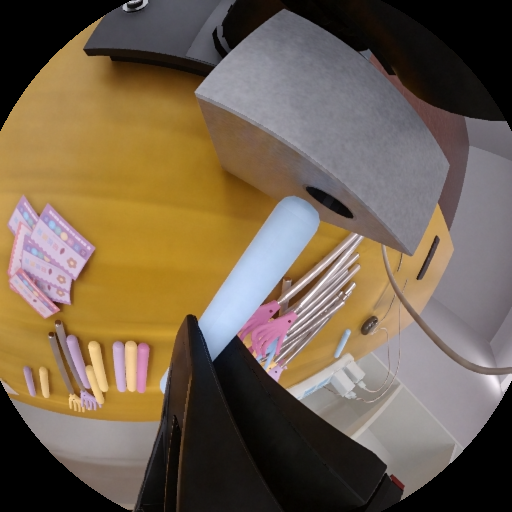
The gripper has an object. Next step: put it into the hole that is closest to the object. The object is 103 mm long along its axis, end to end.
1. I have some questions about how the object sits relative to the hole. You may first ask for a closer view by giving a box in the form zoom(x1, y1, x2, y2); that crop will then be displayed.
zoom(160, 110, 430, 380)
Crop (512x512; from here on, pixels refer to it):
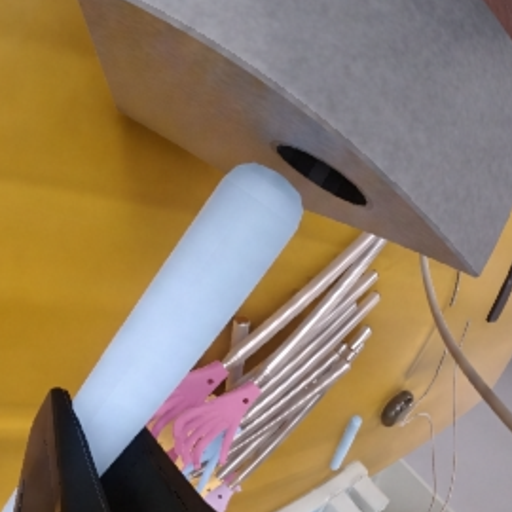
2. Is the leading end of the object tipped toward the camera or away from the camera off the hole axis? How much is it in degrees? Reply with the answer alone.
Toward, 1.4°
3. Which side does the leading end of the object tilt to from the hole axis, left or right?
Right
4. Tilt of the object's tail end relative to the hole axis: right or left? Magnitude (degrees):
Left, 3.6°
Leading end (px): [279, 175]
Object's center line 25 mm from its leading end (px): [185, 307]
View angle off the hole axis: 77.4°
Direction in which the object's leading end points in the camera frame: [0.56, -0.79, -0.24]
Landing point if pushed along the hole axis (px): [292, 155]
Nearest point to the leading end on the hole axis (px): [309, 195]
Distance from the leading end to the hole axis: 5.5 mm
